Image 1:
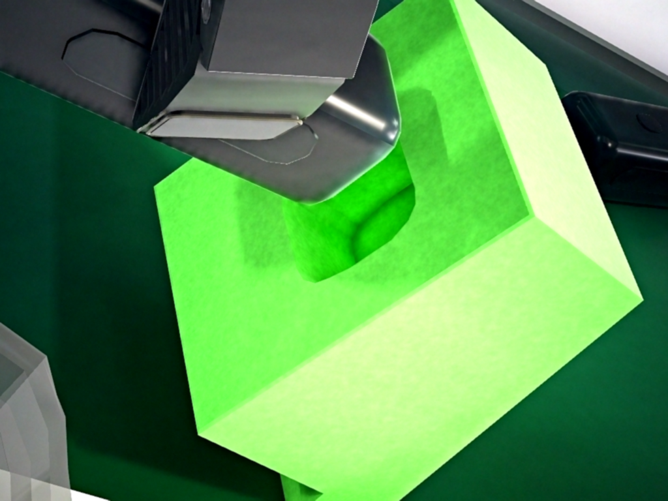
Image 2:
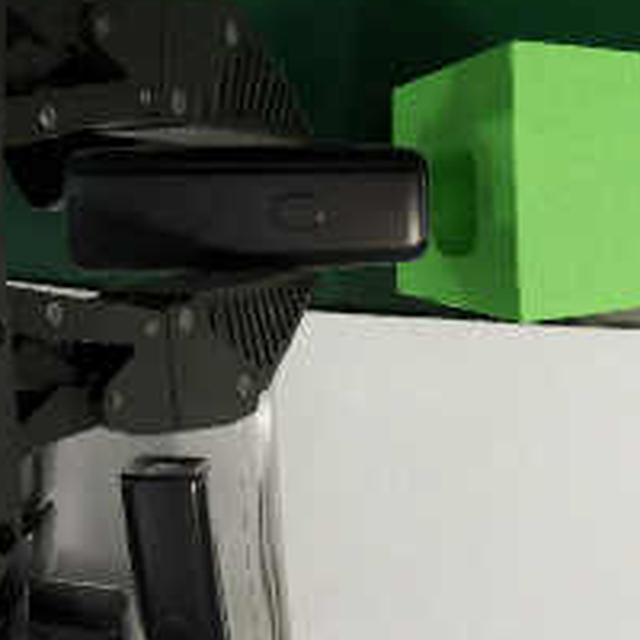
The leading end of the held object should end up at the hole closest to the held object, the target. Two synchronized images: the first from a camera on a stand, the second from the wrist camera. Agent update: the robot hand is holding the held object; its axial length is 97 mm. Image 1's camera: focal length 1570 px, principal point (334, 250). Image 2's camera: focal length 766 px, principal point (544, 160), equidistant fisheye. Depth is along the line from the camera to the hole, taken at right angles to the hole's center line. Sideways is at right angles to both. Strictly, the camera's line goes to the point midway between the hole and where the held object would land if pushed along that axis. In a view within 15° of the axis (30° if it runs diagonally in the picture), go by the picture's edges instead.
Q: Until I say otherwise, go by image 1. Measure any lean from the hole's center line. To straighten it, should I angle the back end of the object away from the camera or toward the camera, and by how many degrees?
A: Toward the camera, 3.8 degrees

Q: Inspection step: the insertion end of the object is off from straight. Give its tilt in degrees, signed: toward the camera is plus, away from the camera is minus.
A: 3.8°

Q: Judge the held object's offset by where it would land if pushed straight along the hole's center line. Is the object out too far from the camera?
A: No

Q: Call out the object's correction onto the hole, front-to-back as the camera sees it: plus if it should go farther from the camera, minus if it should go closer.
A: +7 mm

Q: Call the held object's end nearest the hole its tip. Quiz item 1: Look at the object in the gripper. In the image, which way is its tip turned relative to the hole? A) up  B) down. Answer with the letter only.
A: A

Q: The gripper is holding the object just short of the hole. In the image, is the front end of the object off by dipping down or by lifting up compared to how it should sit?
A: up

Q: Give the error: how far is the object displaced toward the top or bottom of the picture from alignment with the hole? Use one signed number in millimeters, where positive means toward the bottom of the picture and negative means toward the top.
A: -13 mm

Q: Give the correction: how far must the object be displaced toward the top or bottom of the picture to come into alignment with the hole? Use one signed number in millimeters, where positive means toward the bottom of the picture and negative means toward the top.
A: +13 mm

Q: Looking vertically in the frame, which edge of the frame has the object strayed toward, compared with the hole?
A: The top edge
